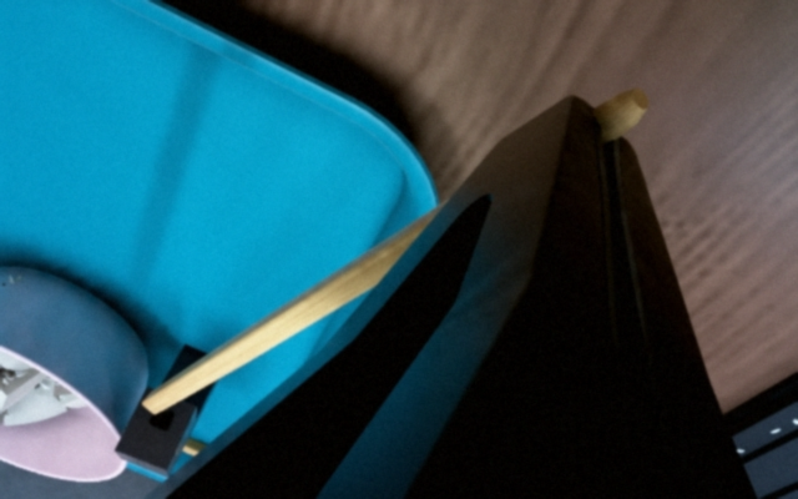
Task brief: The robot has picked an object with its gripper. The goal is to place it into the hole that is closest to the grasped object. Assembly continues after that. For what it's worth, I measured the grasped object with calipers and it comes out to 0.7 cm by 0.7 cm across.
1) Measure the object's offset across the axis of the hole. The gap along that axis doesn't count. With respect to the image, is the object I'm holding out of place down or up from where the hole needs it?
up

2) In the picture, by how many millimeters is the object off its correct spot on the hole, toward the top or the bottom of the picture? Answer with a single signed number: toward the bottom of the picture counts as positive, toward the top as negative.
-5.0 mm

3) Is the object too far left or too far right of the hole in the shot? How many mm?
Left, 3.4 mm

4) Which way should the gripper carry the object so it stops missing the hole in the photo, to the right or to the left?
It should carry it to the right.

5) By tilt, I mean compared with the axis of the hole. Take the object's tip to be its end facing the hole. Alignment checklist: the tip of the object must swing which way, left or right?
right

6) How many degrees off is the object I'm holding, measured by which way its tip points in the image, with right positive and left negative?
-14°

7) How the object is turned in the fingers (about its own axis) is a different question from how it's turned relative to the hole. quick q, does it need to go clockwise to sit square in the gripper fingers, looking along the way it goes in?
no

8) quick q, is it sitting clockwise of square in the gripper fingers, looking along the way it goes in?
yes

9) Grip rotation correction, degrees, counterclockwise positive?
+11°

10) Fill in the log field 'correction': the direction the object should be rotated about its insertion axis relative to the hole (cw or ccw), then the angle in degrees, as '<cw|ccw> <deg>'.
ccw 15
